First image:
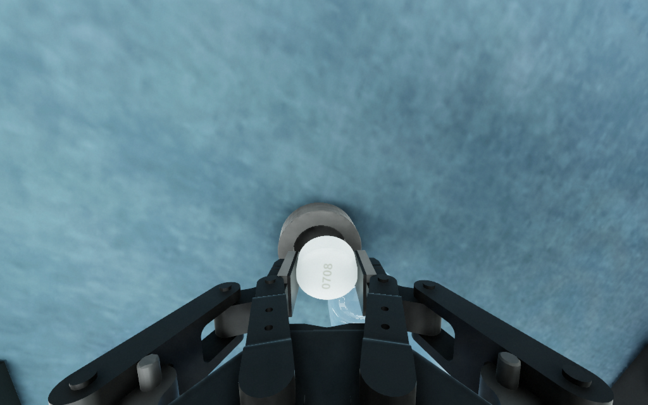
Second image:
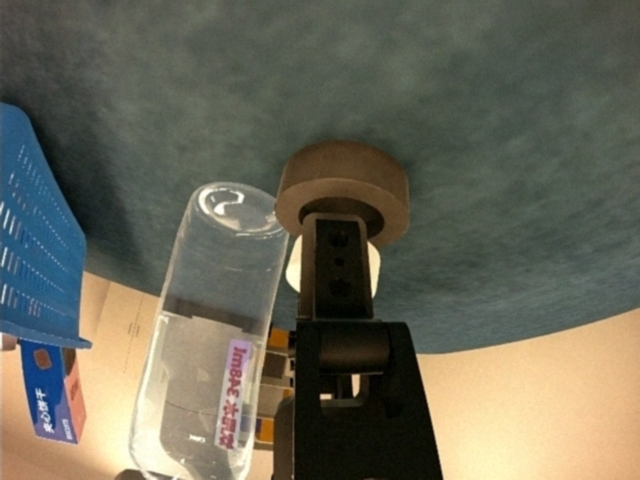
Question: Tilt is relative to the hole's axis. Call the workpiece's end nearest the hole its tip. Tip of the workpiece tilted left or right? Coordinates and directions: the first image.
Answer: Right
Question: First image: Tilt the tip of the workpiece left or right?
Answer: Left
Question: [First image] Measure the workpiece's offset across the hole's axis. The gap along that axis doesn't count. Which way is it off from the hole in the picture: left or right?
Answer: Right
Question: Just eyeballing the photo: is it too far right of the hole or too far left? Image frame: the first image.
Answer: It's too far right.
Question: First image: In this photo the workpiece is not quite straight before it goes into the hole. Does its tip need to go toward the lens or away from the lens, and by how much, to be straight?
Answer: Away from the lens, 5°
